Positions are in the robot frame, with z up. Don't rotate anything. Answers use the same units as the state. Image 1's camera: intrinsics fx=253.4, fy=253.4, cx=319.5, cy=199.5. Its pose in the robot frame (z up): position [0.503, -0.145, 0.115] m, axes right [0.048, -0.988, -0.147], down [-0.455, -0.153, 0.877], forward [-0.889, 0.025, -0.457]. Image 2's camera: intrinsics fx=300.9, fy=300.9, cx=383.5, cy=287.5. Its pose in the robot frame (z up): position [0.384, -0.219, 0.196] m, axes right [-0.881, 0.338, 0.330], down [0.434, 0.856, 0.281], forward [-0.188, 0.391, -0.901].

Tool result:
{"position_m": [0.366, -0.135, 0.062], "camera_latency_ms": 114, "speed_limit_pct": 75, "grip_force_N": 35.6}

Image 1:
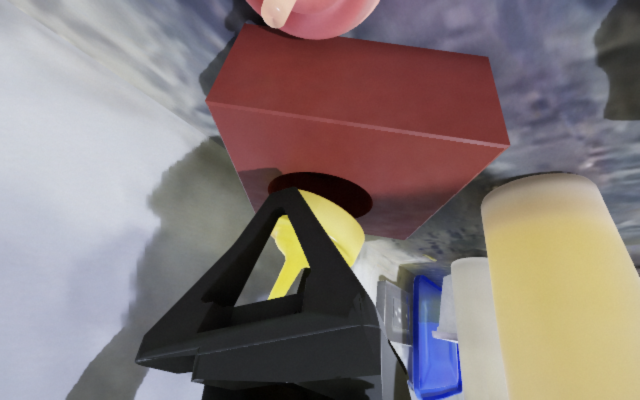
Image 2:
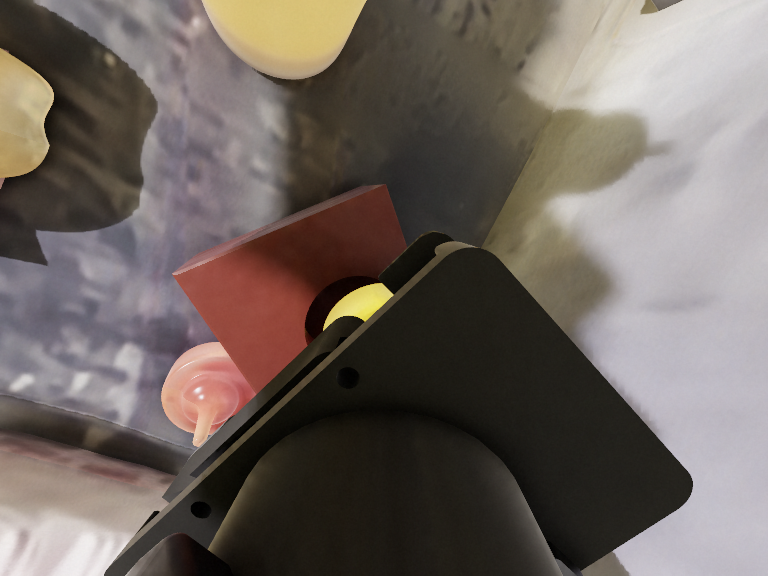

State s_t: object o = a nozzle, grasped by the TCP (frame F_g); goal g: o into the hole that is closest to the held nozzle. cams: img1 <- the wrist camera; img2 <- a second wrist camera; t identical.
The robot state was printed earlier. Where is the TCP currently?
[0.366, -0.135, 0.062]
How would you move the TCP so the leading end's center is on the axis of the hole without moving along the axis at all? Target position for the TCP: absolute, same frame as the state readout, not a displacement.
[0.373, -0.134, 0.062]
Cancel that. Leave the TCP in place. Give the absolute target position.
[0.366, -0.135, 0.062]
